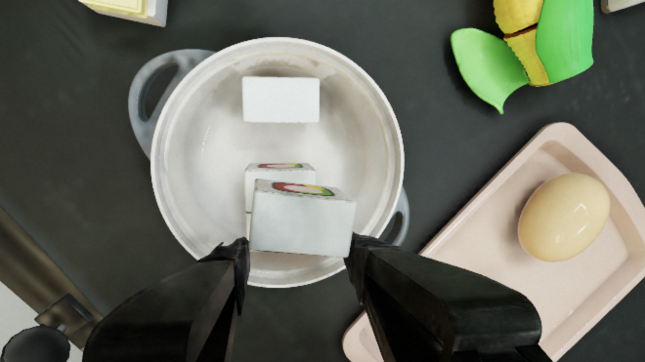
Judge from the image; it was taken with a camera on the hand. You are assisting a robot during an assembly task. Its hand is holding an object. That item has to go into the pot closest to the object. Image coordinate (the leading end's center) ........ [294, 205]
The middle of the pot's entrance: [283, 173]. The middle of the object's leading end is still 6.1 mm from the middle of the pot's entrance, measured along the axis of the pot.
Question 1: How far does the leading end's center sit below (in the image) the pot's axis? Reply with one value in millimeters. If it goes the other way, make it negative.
14
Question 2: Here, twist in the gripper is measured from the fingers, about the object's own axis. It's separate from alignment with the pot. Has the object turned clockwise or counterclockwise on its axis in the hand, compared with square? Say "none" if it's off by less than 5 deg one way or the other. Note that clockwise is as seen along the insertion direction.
clockwise
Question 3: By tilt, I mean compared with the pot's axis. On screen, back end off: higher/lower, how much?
Higher, 2°
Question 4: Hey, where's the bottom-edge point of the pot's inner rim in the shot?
[284, 285]
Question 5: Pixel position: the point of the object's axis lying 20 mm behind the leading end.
[298, 215]
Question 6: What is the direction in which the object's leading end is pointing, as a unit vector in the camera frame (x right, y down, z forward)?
[-0.12, -0.20, 0.97]
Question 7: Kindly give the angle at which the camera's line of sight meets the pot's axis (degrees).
10
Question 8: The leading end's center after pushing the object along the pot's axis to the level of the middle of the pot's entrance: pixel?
[293, 201]
